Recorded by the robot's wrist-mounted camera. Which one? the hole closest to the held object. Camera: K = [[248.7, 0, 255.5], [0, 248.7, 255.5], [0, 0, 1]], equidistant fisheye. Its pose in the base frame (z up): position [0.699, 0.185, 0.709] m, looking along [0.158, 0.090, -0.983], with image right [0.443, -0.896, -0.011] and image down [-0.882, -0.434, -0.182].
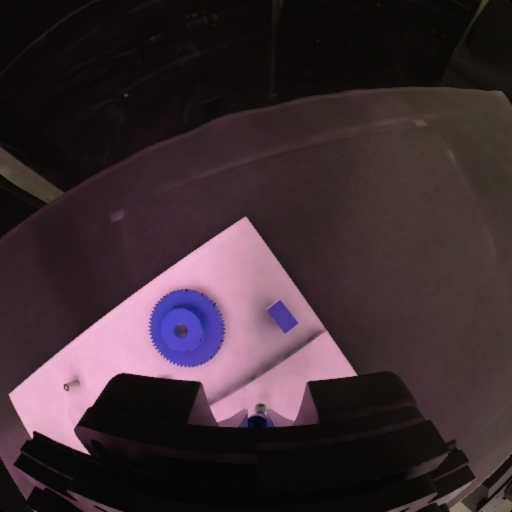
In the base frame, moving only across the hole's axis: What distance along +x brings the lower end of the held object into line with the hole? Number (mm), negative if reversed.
-2.2
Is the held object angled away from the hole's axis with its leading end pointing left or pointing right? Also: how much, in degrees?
Right, 4°
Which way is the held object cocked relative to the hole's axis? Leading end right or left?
Right
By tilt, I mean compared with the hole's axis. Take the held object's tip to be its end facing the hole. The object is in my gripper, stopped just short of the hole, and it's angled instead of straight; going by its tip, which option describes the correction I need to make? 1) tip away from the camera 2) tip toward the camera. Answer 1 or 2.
2
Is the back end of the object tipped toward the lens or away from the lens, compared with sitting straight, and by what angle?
Toward the lens, 15°
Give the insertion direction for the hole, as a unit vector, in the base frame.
[0.00, 0.00, -1.00]
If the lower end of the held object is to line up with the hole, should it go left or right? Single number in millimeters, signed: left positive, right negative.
-0.5
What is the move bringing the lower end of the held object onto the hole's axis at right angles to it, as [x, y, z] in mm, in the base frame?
[-2.2, -1.7, 0.0]
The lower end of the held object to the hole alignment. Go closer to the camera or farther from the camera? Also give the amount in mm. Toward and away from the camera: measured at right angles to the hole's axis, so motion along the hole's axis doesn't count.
Farther, 2.7 mm
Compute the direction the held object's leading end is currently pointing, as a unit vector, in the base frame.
[-0.19, -0.18, -0.96]
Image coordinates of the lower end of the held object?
(260,416)
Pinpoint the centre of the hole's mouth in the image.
(260,408)
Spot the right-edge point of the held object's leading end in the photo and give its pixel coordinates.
(266,416)
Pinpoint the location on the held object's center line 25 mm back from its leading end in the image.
(256,424)
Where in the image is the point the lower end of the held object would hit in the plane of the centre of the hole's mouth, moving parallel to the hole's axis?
(259,405)
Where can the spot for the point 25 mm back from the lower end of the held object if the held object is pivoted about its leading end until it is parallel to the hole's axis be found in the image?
(260,433)
